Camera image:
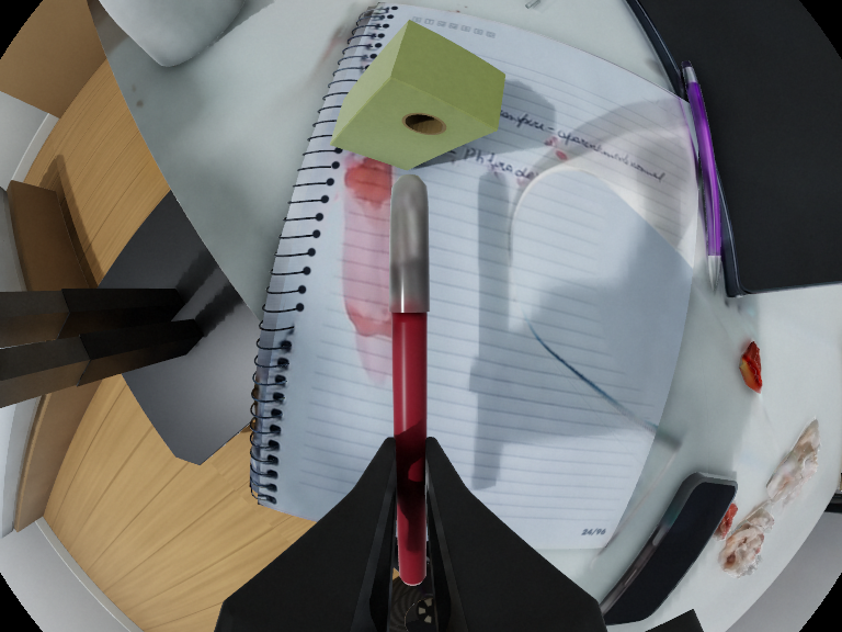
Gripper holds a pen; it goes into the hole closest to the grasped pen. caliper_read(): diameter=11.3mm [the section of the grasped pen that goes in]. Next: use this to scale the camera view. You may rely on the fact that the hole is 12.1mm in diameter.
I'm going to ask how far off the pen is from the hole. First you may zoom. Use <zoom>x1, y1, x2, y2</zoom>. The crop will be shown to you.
<zoom>250, 60, 500, 310</zoom>
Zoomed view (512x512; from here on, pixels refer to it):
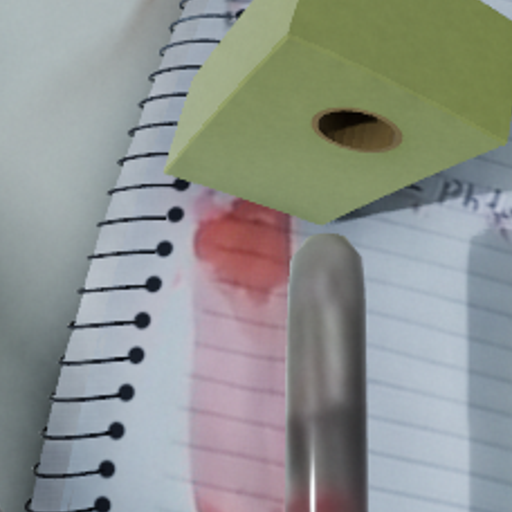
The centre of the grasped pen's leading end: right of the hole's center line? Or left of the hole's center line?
Left
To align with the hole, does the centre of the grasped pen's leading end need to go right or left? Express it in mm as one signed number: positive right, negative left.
1
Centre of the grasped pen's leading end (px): [327, 236]
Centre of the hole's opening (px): [356, 131]
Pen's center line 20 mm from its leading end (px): [326, 368]
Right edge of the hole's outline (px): [395, 139]
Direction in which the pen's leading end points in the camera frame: [0.00, -1.00, -0.07]
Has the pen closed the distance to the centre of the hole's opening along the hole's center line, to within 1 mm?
No
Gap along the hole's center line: 19 mm
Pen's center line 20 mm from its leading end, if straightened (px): [299, 366]
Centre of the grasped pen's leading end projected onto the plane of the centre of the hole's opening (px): [351, 129]
